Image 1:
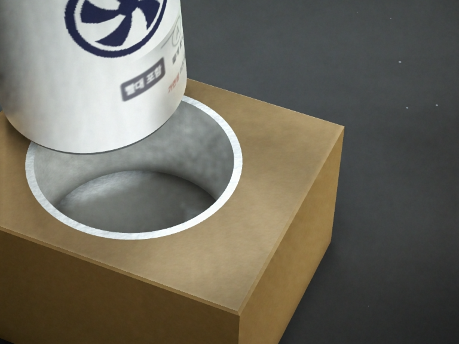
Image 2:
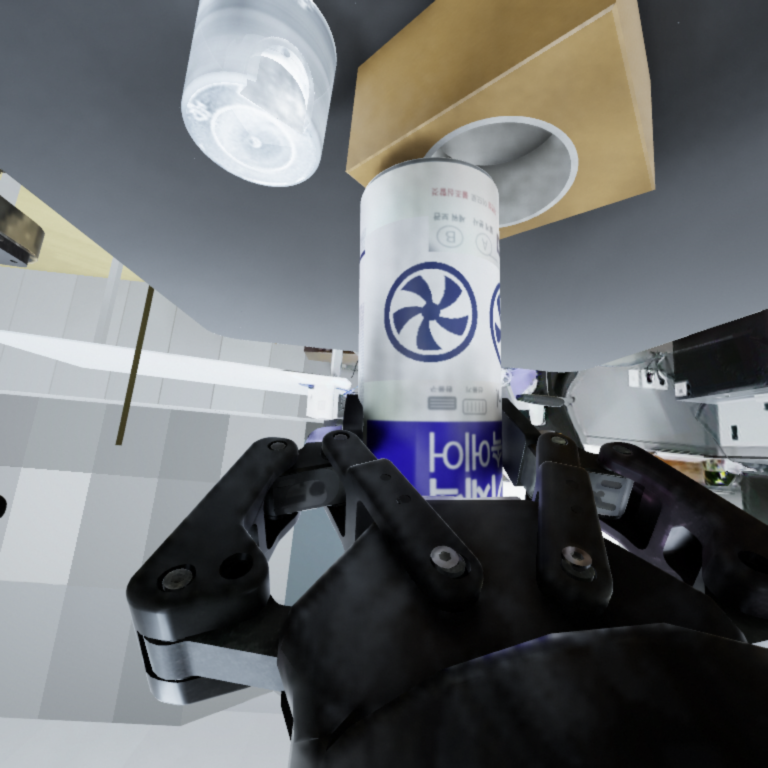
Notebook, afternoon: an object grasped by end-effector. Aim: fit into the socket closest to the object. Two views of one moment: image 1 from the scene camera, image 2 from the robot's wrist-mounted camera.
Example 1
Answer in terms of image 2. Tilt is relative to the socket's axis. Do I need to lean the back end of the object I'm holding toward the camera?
Yes.
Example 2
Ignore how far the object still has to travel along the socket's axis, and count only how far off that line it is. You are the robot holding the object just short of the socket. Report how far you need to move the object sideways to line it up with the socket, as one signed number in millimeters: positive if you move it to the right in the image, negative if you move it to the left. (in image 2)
+27.7 mm
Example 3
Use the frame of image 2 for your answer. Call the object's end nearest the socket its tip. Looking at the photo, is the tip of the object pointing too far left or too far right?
It's pointing too far left.
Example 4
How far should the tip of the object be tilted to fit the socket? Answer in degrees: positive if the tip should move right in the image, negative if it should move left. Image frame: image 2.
+3°
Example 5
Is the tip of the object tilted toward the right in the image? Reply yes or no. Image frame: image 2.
no
